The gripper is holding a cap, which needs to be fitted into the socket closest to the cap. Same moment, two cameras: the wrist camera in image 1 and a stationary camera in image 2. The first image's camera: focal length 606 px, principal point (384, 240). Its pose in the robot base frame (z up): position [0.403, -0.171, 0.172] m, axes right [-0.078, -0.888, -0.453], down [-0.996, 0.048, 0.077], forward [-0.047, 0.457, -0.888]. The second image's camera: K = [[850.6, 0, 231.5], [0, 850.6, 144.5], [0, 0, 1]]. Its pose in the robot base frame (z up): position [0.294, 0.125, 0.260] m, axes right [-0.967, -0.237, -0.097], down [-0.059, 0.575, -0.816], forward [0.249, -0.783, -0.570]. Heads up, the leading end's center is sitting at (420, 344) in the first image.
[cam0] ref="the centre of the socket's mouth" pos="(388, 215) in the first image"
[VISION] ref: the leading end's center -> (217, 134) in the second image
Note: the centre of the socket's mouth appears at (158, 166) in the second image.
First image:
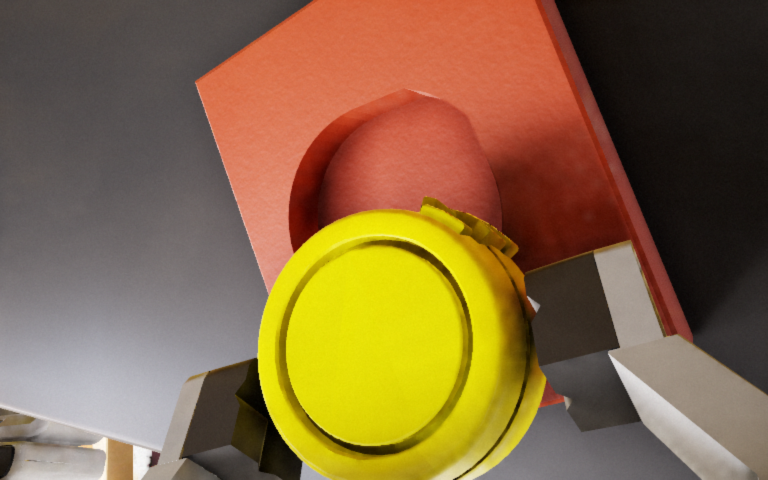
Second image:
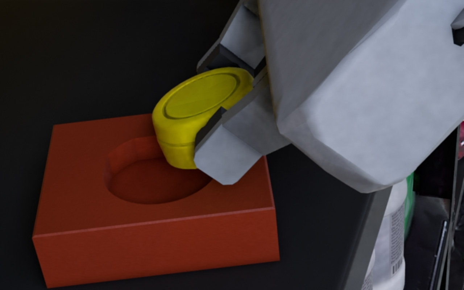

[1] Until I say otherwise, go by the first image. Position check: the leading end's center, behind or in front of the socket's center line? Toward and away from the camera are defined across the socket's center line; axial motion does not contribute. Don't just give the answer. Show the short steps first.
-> The first image: leading end at (420, 344), socket at (388, 215)
The second image: leading end at (217, 134), socket at (158, 166)
Let g be the gap along the axis, d the offset away from the first image's camera, and s the offset downward in the first image
s ≈ 23.6 mm
In the first image it looks -3.4 mm out along the axis: 0.45 g + 0.87 d - 0.2 s = -3.4
In the second image it looks 7.8 mm out along the axis: 0.81 g - 0.57 d - 0.1 s = 7.8
Solving: g = 10.0 mm, d = -3.6 mm
Answer: In front
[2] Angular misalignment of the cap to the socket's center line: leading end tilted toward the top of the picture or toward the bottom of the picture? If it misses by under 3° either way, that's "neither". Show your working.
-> Leading end at (420, 344)
10 mm back along its center line: (395, 339)
If it were straight, that would be at (394, 358)
The difference has a component of 18.6 px toward the top of the picture
At about 6.53 px/mm, that's 18.6 / 6.53 = 2.8 mm
Its back end leans asin(2.8 / 10) = 16° that way, so its leading end points toward the bottom of the picture
Answer: Down
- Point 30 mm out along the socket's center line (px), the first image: (295, 224)
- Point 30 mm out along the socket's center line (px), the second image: (146, 100)
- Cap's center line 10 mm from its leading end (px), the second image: (206, 112)
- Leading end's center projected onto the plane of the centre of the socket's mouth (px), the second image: (219, 155)
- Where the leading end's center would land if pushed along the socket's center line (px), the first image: (441, 331)
